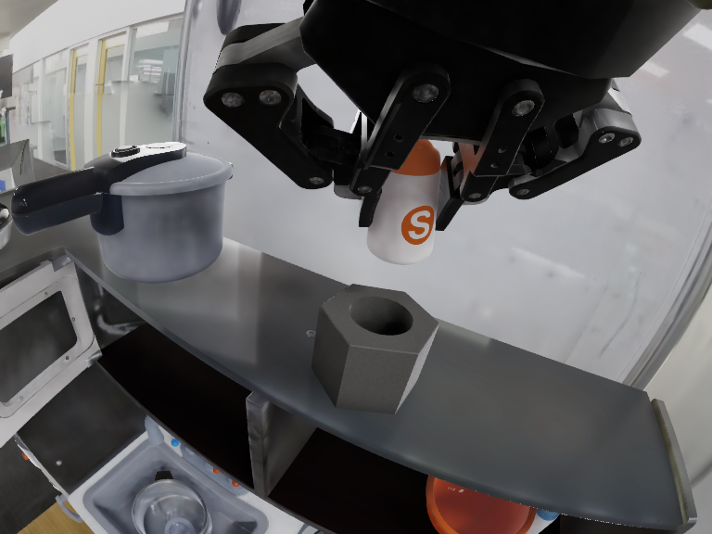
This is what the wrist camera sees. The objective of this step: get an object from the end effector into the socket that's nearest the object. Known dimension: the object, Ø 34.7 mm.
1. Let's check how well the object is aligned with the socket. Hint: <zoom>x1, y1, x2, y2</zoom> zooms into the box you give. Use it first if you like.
<zoom>300, 110, 570, 380</zoom>
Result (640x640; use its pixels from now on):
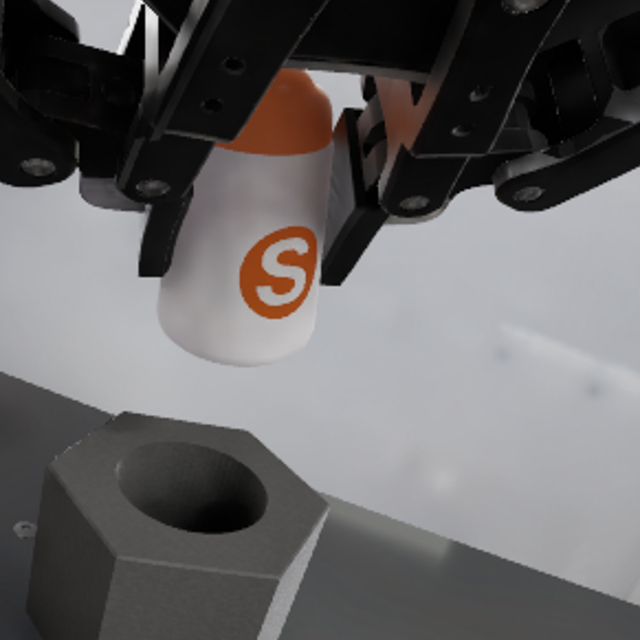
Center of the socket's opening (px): [192, 484]
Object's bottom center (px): [234, 325]
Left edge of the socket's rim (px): [117, 464]
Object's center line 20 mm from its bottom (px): [243, 246]
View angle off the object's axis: 57°
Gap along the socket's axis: 0.0374 m
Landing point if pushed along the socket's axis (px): [198, 465]
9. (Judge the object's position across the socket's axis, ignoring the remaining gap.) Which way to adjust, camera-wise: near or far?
Near.
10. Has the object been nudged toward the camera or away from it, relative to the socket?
Away from it
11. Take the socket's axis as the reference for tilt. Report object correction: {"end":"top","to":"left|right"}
{"end":"top","to":"right"}
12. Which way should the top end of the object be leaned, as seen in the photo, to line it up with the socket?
Right
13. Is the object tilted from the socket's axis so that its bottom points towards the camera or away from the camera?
Away
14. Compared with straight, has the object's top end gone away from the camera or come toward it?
Toward
